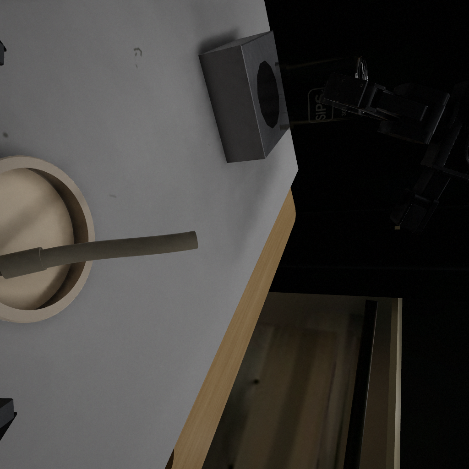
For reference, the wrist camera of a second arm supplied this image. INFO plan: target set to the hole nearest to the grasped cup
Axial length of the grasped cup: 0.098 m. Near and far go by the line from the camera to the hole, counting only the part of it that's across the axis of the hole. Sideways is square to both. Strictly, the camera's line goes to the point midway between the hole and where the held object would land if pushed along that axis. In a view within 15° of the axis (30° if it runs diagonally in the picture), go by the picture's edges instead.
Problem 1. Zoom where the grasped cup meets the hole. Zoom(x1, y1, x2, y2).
zoom(220, 10, 370, 160)
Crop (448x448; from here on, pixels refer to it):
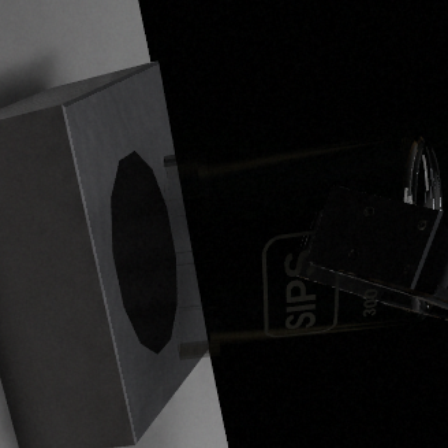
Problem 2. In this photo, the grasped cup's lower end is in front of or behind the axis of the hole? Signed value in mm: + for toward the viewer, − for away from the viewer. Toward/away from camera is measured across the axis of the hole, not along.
1.6
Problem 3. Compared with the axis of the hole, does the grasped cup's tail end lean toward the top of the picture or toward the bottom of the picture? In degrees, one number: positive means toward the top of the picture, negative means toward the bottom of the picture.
-3
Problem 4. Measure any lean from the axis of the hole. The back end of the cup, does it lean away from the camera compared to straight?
Yes
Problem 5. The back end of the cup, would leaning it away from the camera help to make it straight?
No
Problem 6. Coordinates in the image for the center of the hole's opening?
(146, 254)
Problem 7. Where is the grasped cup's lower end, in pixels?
(172, 260)
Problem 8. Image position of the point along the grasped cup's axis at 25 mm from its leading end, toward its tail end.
(235, 252)
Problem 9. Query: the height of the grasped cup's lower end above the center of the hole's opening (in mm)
10.8
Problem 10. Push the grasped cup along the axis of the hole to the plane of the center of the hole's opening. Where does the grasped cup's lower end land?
(146, 264)
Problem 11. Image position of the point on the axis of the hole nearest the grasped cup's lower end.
(172, 250)
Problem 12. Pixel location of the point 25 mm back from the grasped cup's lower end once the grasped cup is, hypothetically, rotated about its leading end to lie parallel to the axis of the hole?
(233, 249)
